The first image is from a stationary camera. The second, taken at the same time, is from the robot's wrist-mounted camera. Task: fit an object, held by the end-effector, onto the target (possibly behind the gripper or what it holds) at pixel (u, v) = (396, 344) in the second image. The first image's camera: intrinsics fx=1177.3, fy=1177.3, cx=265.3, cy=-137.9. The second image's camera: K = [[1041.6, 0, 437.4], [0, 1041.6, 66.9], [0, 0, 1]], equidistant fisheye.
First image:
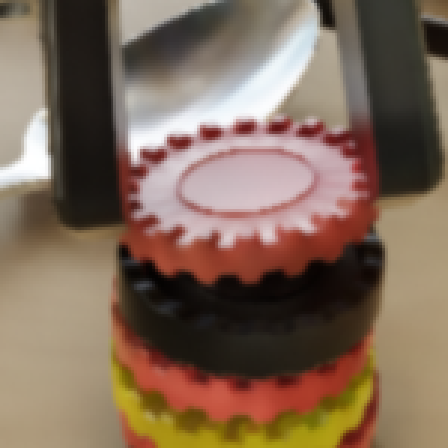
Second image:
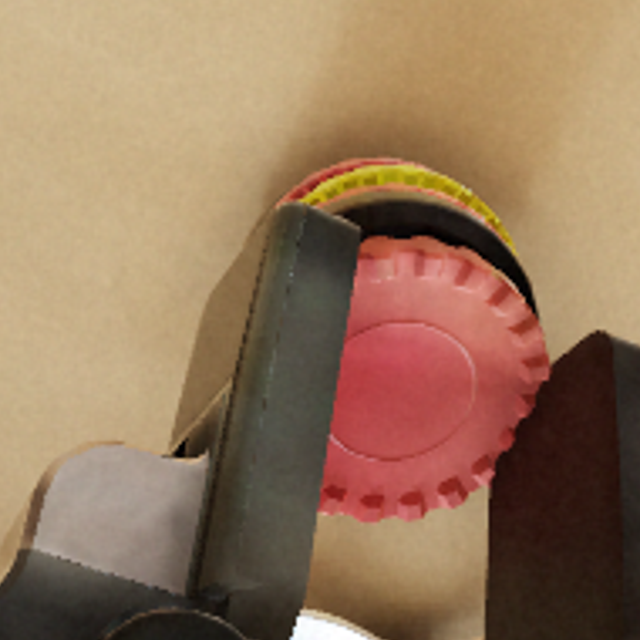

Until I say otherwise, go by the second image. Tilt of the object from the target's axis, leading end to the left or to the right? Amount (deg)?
0°

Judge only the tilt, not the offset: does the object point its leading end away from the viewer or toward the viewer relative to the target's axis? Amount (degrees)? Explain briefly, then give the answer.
If it were straight, the object would be seen about 21° from end-on
It's seen about 30° from end-on
Its tail end leans 30 - 21 = 9° away from the viewer, so its leading end points toward the viewer
So: toward, 9°

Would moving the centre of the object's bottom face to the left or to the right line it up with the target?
right

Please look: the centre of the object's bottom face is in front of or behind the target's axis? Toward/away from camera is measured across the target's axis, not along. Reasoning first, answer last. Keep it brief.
The second image: leading end at [390, 374], target at [396, 344]
The first image: leading end at [249, 211], target at [252, 242]
Let g be the gap along the axis, d the offset away from the second image's camera, and s the offset to the right in the second image
s ≈ -1.6 mm
In the second image it looks 2.7 mm out along the axis: 0.33 g + 0.94 d + 0.02 s = 2.7
In the first image it looks 3.6 mm out along the axis: 0.81 g + 0.37 d - 0.45 s = 3.6
Solving: g = 2.7 mm, d = 2.0 mm
So: behind

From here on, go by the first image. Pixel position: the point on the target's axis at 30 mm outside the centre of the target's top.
[263, 12]

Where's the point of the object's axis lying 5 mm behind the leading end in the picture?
[245, 172]

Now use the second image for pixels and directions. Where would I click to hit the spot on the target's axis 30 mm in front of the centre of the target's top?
[442, 460]

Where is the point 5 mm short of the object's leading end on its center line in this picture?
[399, 398]

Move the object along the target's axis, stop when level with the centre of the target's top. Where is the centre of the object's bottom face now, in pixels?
[388, 366]

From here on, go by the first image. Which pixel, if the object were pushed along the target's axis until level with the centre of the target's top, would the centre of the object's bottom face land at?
[248, 229]

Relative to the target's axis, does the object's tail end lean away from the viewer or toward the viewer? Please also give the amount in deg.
away, 6°

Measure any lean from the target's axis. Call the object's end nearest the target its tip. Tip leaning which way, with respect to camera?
Toward the camera.

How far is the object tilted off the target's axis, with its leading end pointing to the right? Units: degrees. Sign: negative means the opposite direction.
7

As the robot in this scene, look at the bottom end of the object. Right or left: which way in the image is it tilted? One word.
right

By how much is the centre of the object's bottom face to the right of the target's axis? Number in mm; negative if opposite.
-0.5

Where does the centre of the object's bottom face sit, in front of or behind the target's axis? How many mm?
behind, 2.5 mm

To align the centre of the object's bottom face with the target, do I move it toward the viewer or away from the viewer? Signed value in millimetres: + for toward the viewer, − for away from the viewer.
2.5
